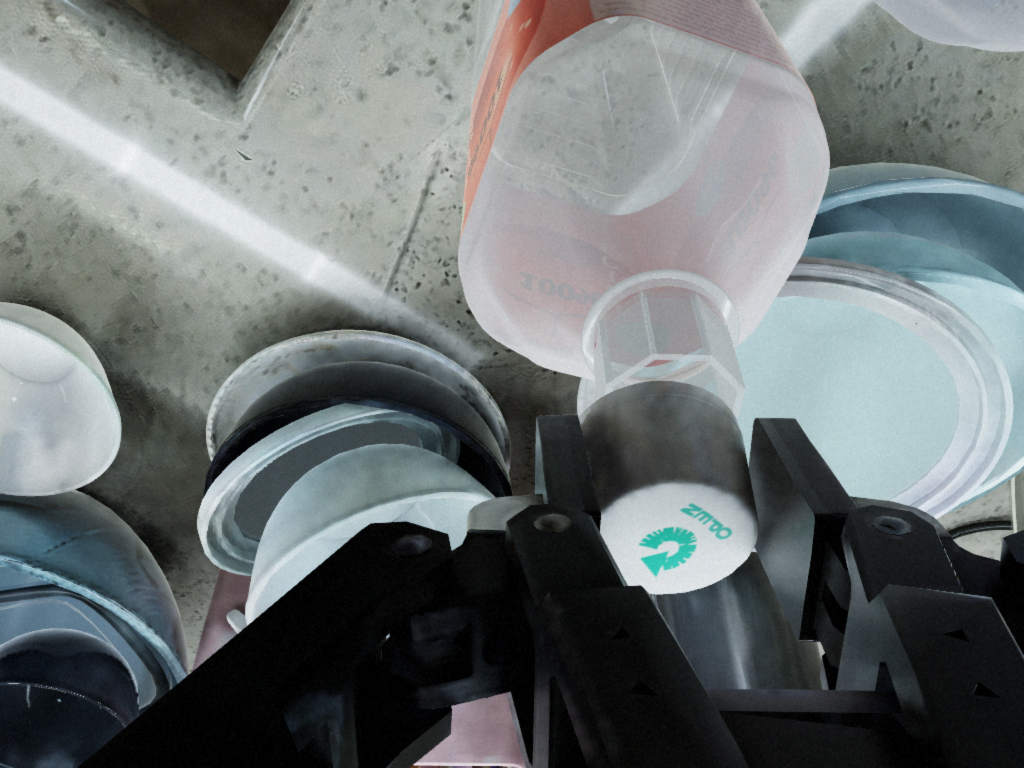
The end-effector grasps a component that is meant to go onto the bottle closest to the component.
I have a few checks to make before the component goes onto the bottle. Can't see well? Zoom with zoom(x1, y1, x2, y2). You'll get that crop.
zoom(490, 290, 800, 600)
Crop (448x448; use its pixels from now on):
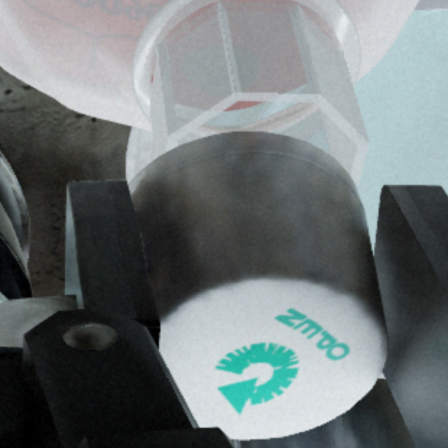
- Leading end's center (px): [234, 226]
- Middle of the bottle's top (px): [262, 171]
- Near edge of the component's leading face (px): [216, 131]
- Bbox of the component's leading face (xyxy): [109, 128, 362, 313]
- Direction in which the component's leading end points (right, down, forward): [0.00, -0.64, 0.77]
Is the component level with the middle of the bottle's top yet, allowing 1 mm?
No
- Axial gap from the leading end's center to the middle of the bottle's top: 5.6 mm
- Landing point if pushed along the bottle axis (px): [230, 197]
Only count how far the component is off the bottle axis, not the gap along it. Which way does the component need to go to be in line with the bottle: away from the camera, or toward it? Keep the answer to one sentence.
It needs to go toward the camera.
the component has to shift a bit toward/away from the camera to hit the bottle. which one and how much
toward, 3.6 mm
